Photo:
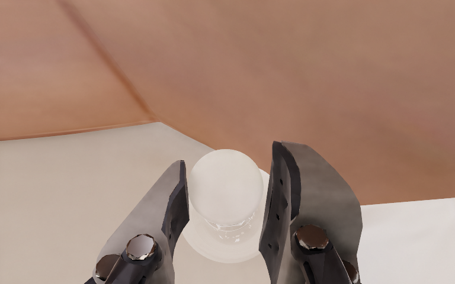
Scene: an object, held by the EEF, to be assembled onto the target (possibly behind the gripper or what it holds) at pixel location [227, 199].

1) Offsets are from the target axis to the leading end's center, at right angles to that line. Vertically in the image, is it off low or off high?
High
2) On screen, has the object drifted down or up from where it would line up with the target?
Up
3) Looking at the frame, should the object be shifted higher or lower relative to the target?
Lower
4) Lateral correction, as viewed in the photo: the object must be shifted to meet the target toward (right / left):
Right
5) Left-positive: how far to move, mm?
-0.8 mm
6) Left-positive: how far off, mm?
0.8 mm
